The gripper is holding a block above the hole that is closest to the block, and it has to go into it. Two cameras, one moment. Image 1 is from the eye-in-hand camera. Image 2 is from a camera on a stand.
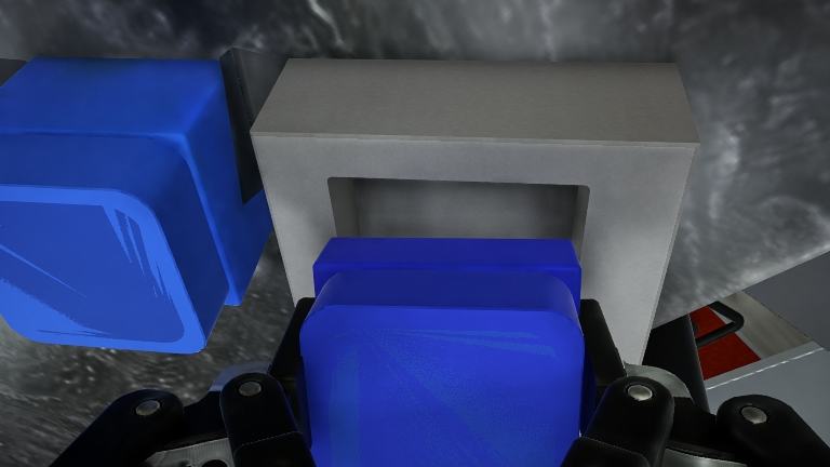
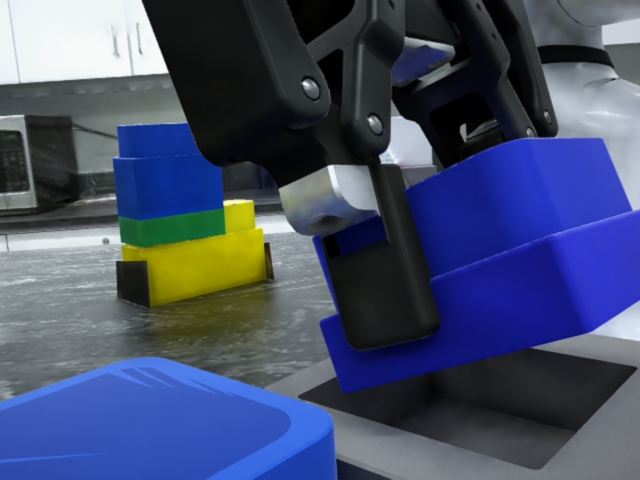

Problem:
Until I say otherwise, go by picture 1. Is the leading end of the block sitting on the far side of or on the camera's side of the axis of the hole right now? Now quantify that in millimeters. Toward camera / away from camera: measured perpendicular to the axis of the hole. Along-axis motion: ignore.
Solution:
Far side, 12.7 mm
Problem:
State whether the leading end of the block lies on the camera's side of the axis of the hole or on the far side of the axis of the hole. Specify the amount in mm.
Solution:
Far side, 12.7 mm
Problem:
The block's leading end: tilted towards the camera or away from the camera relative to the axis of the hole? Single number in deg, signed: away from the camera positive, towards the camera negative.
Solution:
23
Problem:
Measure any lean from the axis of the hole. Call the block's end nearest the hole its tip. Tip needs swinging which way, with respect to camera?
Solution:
Toward the camera.
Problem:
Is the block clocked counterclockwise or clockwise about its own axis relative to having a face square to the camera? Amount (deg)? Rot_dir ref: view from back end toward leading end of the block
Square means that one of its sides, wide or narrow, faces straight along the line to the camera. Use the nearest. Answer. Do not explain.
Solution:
Counterclockwise, 6 degrees
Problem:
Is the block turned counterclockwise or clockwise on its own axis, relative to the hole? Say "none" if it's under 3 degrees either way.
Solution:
none
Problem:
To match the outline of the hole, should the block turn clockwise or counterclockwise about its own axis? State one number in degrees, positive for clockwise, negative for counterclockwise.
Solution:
1
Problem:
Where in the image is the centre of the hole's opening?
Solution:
(457, 273)
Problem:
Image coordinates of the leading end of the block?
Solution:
(449, 346)
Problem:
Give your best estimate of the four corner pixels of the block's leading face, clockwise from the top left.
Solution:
(328, 236), (573, 238), (562, 448), (342, 440)
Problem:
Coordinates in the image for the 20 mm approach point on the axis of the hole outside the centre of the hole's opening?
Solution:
(450, 329)
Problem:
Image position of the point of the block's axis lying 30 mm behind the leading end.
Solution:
(442, 409)
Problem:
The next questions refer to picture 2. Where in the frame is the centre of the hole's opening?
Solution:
(469, 381)
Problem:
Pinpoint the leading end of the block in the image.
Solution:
(512, 333)
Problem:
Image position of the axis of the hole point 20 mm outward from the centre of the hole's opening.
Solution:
(467, 308)
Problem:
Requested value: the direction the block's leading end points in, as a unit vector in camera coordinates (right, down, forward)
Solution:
[0.32, 0.94, -0.13]
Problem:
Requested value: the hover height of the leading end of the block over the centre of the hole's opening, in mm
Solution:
15.5 mm
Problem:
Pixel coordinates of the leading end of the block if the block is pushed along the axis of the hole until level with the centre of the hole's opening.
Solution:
(513, 393)
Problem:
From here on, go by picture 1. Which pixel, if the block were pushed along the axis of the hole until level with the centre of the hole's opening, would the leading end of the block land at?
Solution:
(454, 304)
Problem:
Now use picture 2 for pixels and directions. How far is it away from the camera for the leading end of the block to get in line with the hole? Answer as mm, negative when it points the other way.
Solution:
6.7
